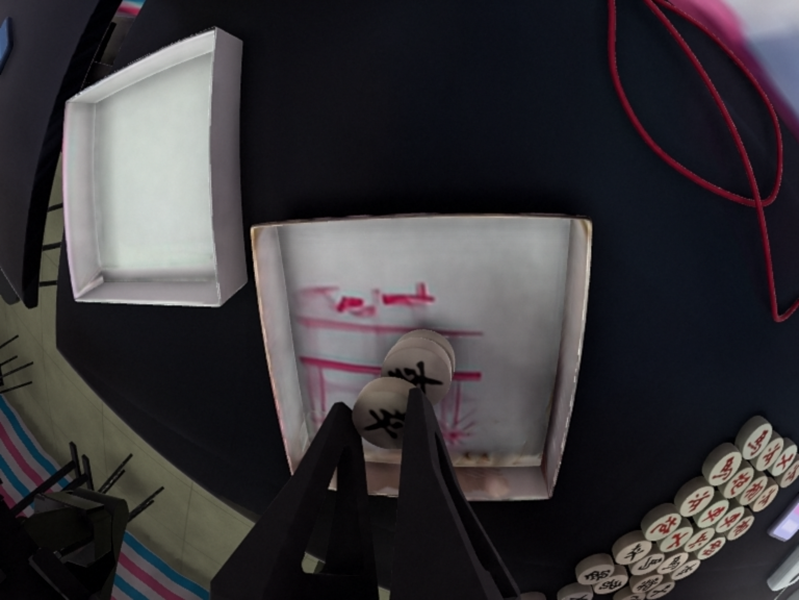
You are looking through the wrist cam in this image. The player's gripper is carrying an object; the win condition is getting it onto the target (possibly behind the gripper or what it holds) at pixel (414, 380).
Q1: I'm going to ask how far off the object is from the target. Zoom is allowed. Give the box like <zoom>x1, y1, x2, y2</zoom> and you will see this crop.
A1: <zoom>280, 270, 470, 460</zoom>
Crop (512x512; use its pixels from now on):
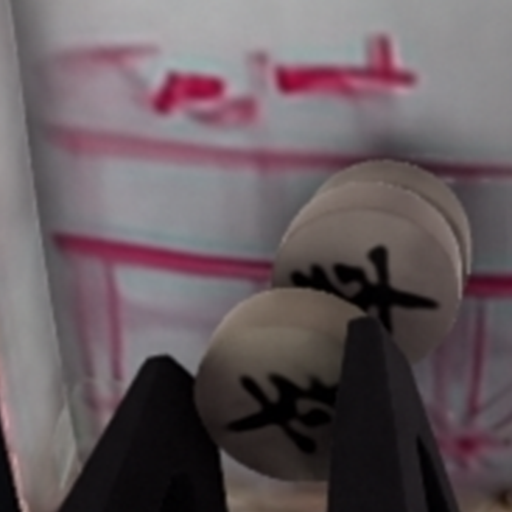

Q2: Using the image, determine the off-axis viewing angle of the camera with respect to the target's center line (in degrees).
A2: 28 deg

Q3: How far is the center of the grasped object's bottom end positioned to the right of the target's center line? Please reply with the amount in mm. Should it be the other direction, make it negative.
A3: -5.1

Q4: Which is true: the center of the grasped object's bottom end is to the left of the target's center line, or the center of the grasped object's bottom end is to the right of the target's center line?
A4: Left

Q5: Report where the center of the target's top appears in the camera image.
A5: (363, 296)

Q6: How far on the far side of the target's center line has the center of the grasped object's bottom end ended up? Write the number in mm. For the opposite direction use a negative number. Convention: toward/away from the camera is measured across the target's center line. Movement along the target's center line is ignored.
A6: 11.7

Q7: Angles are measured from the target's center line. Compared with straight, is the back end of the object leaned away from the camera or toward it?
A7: Away from the camera

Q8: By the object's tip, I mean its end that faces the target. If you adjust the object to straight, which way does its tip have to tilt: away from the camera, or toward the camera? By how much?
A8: Away from the camera, 3 degrees

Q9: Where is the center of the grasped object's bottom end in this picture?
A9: (304, 366)

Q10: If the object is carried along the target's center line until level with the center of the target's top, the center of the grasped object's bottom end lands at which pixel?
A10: (308, 355)

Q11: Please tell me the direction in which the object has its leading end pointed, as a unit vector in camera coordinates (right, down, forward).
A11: [0.17, -0.30, 0.94]

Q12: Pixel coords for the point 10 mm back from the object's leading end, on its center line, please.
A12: (289, 408)
